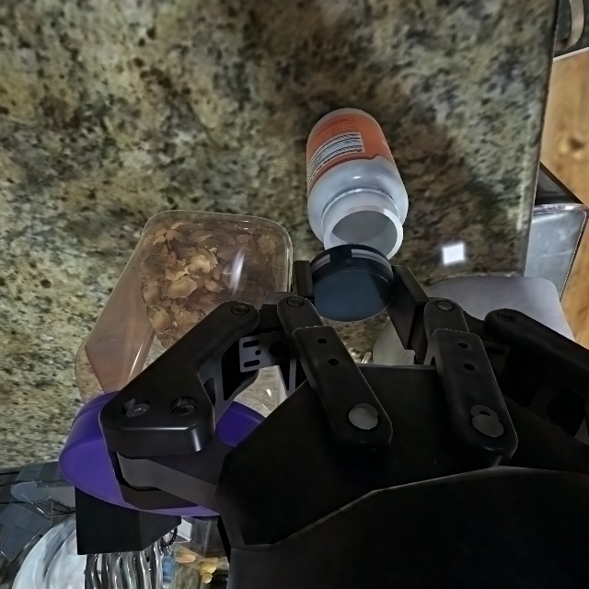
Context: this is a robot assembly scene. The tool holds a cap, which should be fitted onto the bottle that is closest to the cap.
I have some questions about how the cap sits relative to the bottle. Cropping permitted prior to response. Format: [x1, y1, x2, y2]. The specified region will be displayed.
[220, 130, 430, 340]
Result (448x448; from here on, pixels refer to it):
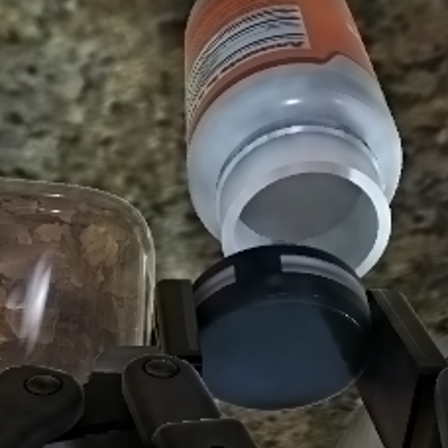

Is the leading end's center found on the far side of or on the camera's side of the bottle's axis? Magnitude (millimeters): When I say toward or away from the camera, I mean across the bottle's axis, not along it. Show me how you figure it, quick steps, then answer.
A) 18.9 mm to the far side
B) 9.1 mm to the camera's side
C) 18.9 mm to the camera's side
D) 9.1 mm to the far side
Leading end at (273, 309), bottle at (305, 234)
Gap along the axis ≈ 11.9 mm
Pushed straight on, it lands at (268, 274)
Its miss has a component of 32.6 px away from the camera
Scale that way ≈ 3.6 px/mm
Offset = 32.6 / 3.6 = 9.1 mm
Answer: D

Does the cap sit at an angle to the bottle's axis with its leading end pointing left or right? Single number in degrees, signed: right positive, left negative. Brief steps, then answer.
Leading end at (273, 309)
10 mm back along its center line: (277, 344)
If it were straight, that would be at (277, 341)
The difference has a component of 0.7 px left
At about 4.9 px/mm, that's 0.7 / 4.9 = 0.1 mm
Its back end leans asin(0.1 / 10) = 1° that way, so its leading end points right
Answer: 1

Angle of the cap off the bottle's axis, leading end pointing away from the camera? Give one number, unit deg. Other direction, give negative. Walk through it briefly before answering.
Leading end at (273, 309)
10 mm back along its center line: (277, 344)
If it were straight, that would be at (277, 341)
The difference has a component of 4.1 px away from the camera
At about 3.5 px/mm, that's 4.1 / 3.5 = 1.2 mm
Its back end leans asin(1.2 / 10) = 7° that way, so its leading end points towards the camera
Answer: -7

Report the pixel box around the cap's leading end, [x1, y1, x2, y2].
[182, 242, 365, 365]

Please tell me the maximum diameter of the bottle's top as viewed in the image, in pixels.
172

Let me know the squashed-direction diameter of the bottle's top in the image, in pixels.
135

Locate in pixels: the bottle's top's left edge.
(221, 250)

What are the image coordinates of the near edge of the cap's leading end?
(260, 244)

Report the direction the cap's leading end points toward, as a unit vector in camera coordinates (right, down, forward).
[0.00, -0.77, 0.64]

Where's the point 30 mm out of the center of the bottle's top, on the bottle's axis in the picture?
(323, 328)

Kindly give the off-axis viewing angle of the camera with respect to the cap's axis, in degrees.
48

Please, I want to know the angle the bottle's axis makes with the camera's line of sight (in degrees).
37

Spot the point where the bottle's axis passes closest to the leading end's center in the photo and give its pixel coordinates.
(312, 269)
